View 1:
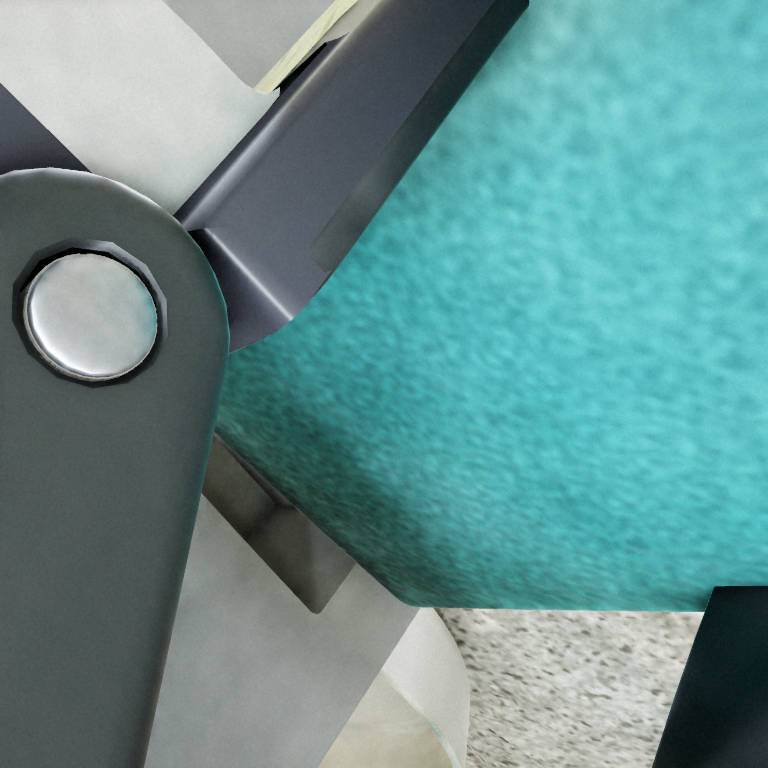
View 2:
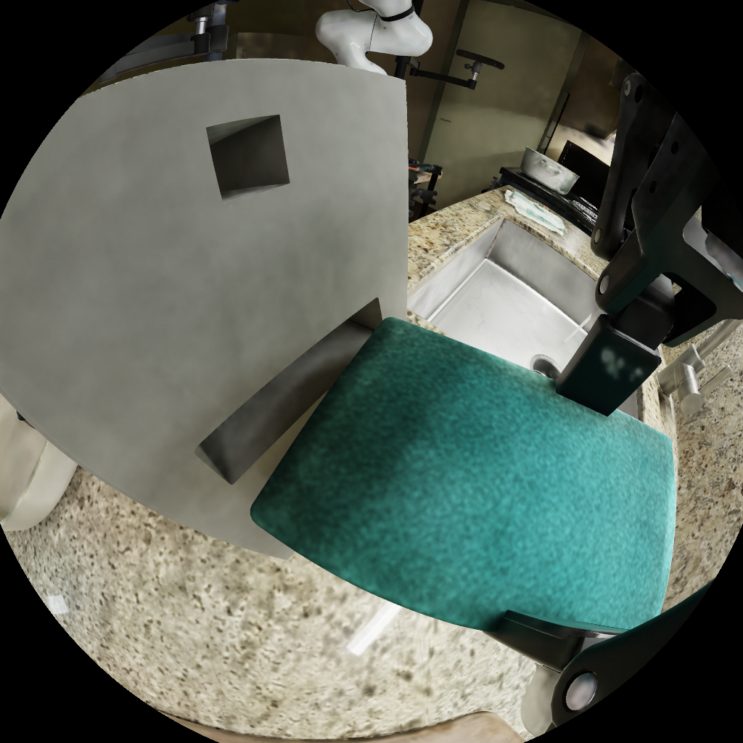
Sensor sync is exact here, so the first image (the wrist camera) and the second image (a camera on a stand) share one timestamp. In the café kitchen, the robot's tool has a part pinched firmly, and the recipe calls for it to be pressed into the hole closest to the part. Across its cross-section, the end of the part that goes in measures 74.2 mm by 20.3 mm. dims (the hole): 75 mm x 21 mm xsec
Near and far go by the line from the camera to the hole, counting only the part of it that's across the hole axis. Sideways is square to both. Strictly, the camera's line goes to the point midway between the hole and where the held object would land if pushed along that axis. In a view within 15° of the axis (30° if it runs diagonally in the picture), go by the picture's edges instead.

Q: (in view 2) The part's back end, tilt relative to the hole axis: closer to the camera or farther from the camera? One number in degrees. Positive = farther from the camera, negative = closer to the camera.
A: 10
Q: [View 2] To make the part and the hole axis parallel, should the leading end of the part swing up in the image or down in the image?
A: up
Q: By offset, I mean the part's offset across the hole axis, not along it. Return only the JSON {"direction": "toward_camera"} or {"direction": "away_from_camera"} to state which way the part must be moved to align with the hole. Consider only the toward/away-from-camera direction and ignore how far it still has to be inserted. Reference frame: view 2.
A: {"direction": "toward_camera"}
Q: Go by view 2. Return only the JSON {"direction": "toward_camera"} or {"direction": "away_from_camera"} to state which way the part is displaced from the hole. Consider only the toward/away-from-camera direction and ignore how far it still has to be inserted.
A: {"direction": "away_from_camera"}
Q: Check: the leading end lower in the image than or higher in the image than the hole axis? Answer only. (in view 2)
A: lower
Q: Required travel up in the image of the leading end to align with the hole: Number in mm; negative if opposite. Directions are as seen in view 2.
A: 4.1
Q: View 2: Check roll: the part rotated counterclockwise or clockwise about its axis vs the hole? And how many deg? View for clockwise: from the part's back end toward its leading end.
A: 3° counterclockwise
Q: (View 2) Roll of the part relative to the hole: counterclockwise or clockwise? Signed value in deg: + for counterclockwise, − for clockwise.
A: 3
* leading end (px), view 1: (280, 422)
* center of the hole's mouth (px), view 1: (222, 427)
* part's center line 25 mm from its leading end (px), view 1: (374, 391)
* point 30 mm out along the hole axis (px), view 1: (334, 435)
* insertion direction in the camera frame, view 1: [-0.64, 0.00, 0.77]
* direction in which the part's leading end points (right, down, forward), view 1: [-0.60, 0.20, 0.78]
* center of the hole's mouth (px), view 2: (309, 378)
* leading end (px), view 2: (330, 408)
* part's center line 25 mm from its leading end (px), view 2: (413, 446)
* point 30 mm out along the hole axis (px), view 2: (397, 431)
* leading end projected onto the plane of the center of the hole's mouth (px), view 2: (306, 393)
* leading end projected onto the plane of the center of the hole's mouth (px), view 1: (248, 420)
